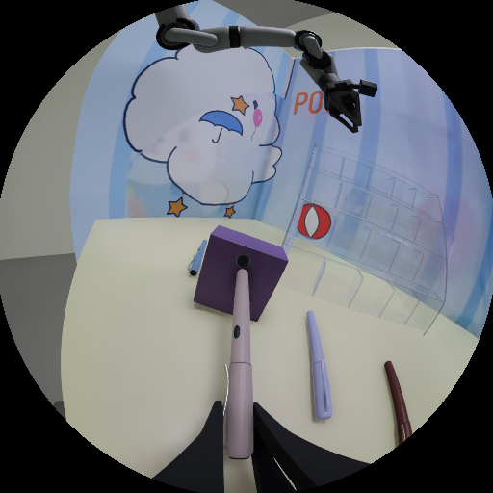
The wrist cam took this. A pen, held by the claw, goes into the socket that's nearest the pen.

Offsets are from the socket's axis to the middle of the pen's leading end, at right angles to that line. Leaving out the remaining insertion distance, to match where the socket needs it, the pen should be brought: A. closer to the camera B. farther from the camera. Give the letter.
A

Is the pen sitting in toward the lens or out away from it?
out

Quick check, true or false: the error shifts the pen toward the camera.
False

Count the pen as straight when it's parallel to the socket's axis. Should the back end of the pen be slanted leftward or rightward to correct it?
It should be slanted leftward.

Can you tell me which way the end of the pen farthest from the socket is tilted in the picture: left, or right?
Right

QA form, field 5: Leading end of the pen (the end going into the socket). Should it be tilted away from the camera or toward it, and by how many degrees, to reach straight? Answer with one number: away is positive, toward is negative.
12.3°

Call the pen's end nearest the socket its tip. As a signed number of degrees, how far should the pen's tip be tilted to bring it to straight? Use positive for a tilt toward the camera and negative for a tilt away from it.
-12.3°

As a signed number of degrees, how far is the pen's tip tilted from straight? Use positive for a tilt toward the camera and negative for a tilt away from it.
+12.3°
